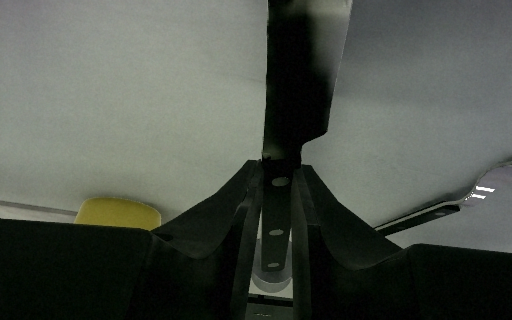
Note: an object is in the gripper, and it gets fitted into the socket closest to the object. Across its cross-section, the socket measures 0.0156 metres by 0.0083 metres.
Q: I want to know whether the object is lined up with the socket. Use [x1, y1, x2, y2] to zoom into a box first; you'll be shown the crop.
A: [220, 210, 320, 310]
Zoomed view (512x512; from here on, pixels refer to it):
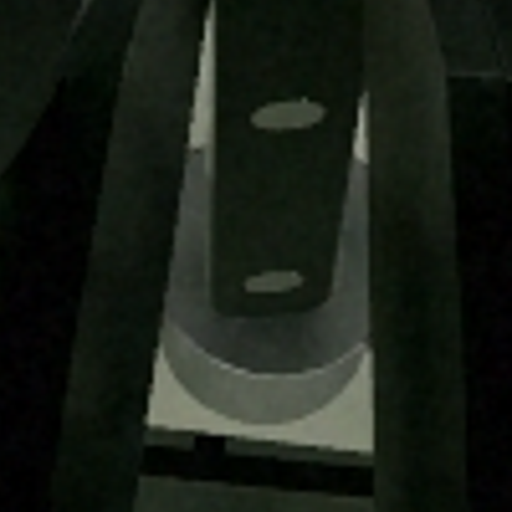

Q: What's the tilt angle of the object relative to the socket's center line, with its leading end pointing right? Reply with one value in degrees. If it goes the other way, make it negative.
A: 0

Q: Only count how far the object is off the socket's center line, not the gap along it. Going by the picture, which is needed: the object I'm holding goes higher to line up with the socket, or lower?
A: higher

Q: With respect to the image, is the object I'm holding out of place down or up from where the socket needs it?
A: down

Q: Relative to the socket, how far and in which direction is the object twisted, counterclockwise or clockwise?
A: It's twisted 11° counterclockwise.

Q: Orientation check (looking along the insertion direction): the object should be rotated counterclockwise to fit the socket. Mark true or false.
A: False

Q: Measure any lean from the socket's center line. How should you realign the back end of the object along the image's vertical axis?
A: Tilt it down

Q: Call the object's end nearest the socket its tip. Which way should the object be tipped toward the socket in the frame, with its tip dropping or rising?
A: rising

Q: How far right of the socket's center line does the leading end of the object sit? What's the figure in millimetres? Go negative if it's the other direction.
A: -1.2

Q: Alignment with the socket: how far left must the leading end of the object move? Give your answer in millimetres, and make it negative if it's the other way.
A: -1.2

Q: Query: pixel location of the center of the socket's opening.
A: [275, 247]

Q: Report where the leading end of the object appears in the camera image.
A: [266, 296]

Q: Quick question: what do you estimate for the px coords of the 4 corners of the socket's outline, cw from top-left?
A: [209, 204], [347, 217], [342, 292], [203, 278]

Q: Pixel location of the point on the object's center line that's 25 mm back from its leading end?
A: [273, 218]

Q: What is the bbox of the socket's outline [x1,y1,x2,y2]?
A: [203, 204, 347, 292]

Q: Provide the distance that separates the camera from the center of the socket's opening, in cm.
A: 24.6 cm

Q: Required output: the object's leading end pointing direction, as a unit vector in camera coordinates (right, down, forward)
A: [0.01, 0.53, 0.85]

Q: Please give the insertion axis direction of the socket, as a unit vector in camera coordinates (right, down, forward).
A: [0.00, 0.41, 0.91]

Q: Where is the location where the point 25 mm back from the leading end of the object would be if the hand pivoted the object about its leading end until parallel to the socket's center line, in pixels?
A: [274, 253]

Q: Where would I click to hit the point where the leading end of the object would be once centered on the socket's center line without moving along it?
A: [276, 243]

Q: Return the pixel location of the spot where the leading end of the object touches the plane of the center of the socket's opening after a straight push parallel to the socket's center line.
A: [265, 300]

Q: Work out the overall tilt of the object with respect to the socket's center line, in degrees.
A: 8

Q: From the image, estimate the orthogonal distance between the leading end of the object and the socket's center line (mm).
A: 5.9
